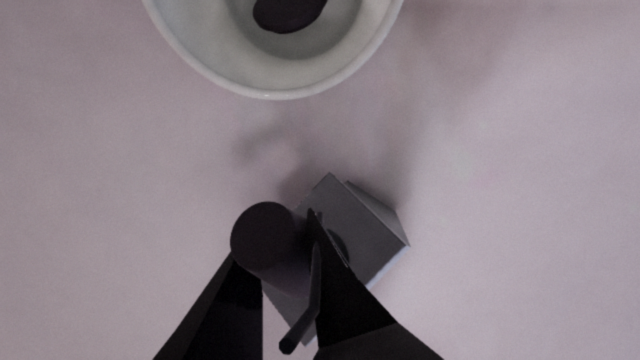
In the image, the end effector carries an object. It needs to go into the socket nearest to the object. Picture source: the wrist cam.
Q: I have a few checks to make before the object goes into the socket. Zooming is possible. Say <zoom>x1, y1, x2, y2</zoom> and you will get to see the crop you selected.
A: <zoom>230, 170, 390, 330</zoom>
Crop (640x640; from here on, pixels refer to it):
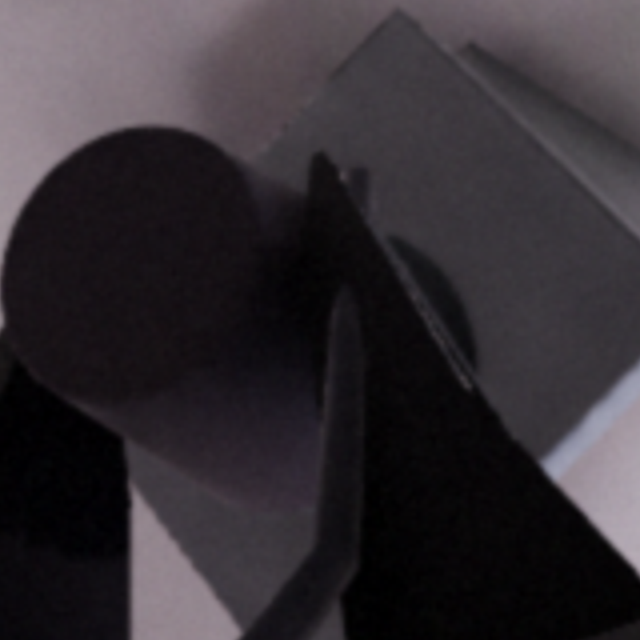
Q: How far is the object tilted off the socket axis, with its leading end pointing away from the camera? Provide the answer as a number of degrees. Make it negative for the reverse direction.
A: 2
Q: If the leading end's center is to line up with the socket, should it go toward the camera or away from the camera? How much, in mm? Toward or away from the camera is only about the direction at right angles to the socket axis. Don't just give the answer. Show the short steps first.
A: Leading end at [284, 354], socket at [338, 367]
Gap along the axis ≈ 28.0 mm
Pushed straight in, it lands at [372, 351]
Its miss has a component of 33.8 px toward the camera
Scale that way ≈ 7.98 px/mm
Offset = 33.8 / 7.98 = 4.2 mm
So: away, 4.2 mm
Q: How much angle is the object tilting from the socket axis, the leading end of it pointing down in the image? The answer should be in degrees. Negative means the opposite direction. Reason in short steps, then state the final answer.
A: Leading end at [284, 354]
30 mm back along its center line: [151, 274]
If it were straight, that would be at [138, 357]
The difference has a component of 83.4 px up in the image
At about 13.23 px/mm, that's 83.4 / 13.23 = 6.3 mm
Its tail end leans asin(6.3 / 30) = 12° that way, so its leading end points down in the image
So: 12
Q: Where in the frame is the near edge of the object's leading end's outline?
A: [429, 348]
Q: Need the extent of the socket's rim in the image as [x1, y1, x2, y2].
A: [209, 224, 477, 516]
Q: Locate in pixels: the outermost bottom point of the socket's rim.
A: [344, 517]
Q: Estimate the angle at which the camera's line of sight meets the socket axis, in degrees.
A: 19 degrees
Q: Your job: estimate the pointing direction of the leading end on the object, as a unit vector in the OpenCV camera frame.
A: [0.29, 0.42, 0.86]
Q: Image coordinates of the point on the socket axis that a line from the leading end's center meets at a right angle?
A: [244, 372]
